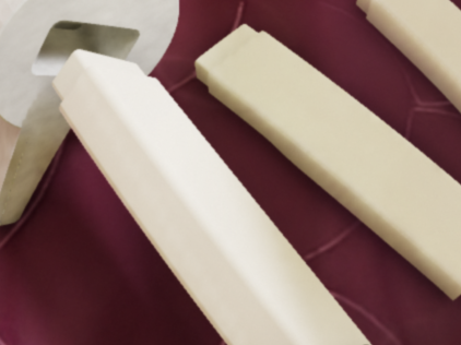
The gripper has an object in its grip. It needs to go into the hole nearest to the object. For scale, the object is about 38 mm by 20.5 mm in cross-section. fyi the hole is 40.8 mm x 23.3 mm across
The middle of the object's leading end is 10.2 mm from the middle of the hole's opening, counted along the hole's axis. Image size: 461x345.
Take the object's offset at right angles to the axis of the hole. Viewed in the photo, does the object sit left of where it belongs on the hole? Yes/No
Yes
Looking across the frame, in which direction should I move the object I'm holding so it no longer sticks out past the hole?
To the right.
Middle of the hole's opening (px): (87, 50)
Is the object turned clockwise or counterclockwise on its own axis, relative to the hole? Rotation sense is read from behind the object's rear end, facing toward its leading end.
Clockwise
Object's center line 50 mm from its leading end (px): (170, 173)
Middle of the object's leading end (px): (96, 74)
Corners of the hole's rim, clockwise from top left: (55, 19), (143, 30), (114, 77), (27, 75)
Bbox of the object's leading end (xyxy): [49, 48, 139, 96]
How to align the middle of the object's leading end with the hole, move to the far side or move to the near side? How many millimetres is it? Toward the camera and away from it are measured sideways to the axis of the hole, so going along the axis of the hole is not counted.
Near side, 1.8 mm
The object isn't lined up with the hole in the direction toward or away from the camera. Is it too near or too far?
Too far
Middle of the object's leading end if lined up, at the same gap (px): (99, 67)
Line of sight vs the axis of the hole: 48°
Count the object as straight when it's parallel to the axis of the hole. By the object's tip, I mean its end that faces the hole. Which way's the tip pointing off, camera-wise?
Toward the camera.
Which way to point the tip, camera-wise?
Away from the camera.
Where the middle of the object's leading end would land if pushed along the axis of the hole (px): (83, 57)
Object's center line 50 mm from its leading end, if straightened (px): (168, 172)
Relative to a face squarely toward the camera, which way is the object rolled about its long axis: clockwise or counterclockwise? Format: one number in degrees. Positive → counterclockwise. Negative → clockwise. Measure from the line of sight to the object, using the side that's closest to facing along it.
27
